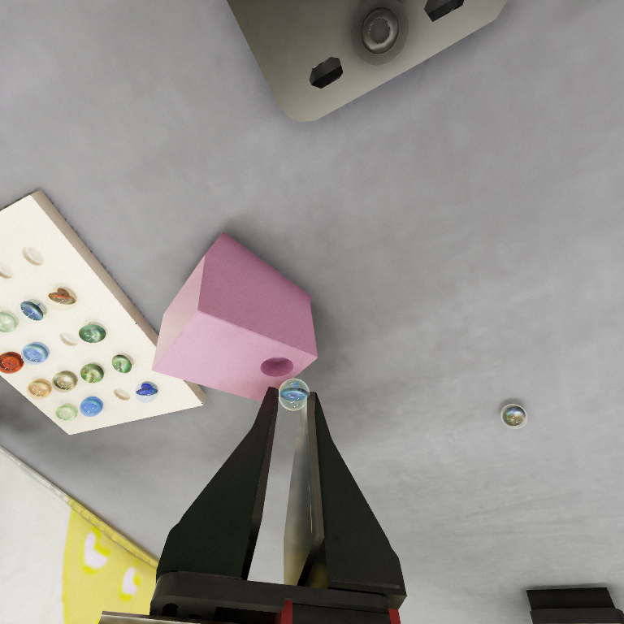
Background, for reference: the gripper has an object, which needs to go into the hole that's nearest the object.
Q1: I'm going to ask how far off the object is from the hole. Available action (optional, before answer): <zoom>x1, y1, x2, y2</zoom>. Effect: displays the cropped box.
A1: <zoom>230, 310, 360, 440</zoom>
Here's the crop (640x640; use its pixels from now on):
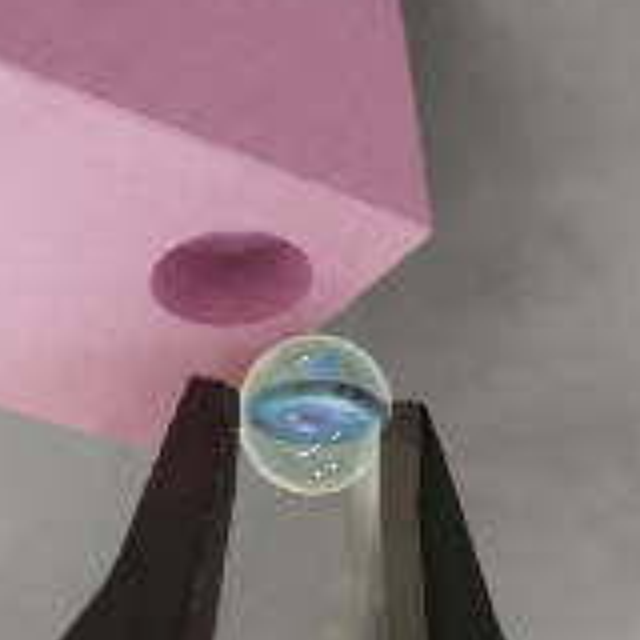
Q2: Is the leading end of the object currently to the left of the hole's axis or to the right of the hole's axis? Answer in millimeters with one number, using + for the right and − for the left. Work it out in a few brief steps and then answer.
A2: Leading end at (316, 344), hole at (232, 280)
Gap along the axis ≈ 1.5 mm
Pushed straight in, it lands at (315, 330)
Its miss has a component of 79.5 px to the right
Scale that way ≈ 11.04 px/mm
Offset = 79.5 / 11.04 = 7.2 mm
Answer: 7.2
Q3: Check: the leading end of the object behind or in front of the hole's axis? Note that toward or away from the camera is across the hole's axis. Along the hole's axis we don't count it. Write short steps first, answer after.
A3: Leading end at (316, 344), hole at (232, 280)
Gap along the axis ≈ 1.5 mm
Pushed straight in, it lands at (315, 330)
Its miss has a component of 57.3 px away from the viewer
Scale that way ≈ 6.3 px/mm
Offset = 57.3 / 6.3 = 9.1 mm
Answer: behind
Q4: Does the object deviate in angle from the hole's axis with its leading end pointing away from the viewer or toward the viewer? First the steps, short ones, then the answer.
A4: If it were straight, the object would be seen about 57° from end-on
It's seen about 61° from end-on
Its rear end leans 61 - 57 = 4° away from the viewer, so its leading end points toward the viewer
Answer: toward
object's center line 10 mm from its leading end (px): (314, 444)
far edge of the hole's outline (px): (236, 326)
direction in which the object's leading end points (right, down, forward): [-0.01, -0.77, 0.63]
